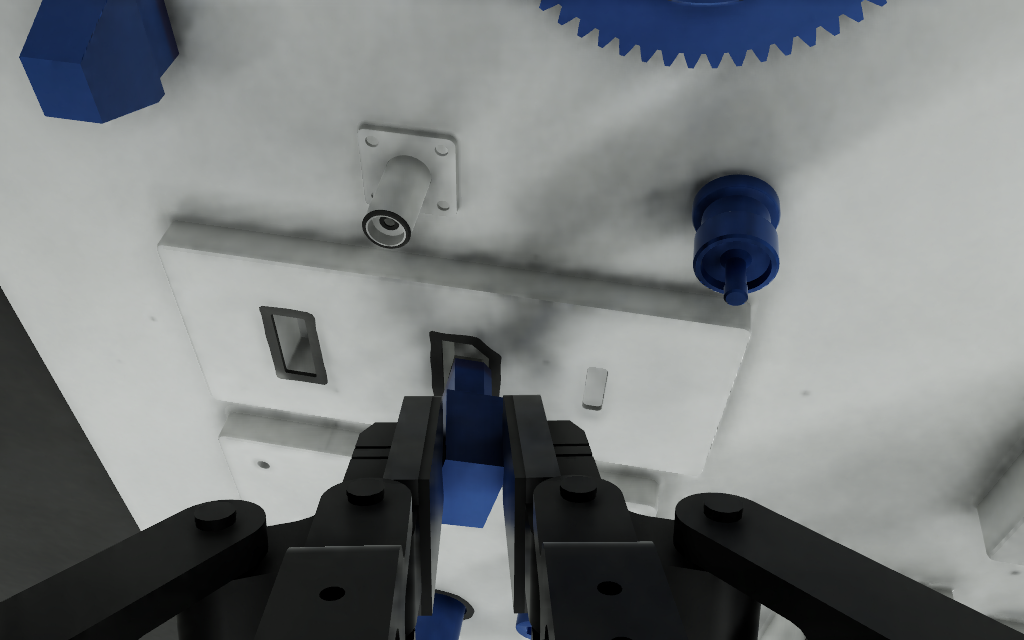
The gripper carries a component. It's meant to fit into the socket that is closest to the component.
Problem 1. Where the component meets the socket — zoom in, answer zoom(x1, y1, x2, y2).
zoom(320, 310, 540, 530)
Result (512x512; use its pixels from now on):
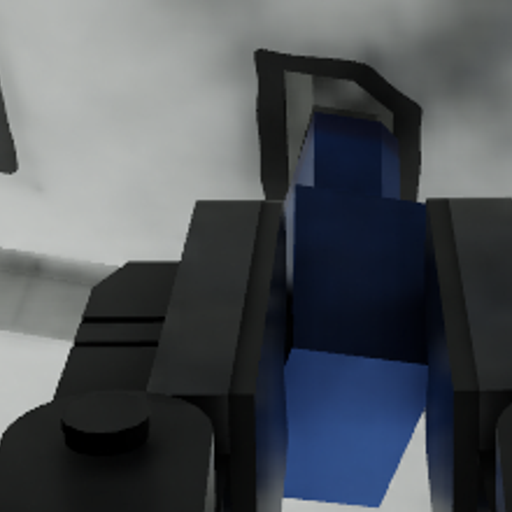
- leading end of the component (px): [337, 178]
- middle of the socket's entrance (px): [338, 145]
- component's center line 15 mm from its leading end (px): [337, 315]
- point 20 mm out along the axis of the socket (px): [290, 328]
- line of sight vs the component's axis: 50.0°
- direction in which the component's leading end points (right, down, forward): [-0.04, -0.71, 0.70]
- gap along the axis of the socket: 3.4 mm
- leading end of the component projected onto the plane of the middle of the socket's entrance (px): [345, 149]
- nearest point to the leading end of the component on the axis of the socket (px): [330, 174]
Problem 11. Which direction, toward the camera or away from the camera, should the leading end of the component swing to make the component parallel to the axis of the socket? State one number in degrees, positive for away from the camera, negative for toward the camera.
-4.2
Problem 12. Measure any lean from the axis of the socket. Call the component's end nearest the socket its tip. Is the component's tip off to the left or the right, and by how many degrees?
The left, 11.1°
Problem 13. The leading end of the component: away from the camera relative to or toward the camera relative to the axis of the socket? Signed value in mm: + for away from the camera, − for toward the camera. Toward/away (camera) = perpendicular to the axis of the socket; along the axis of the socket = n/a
0.4
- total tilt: 11.8°
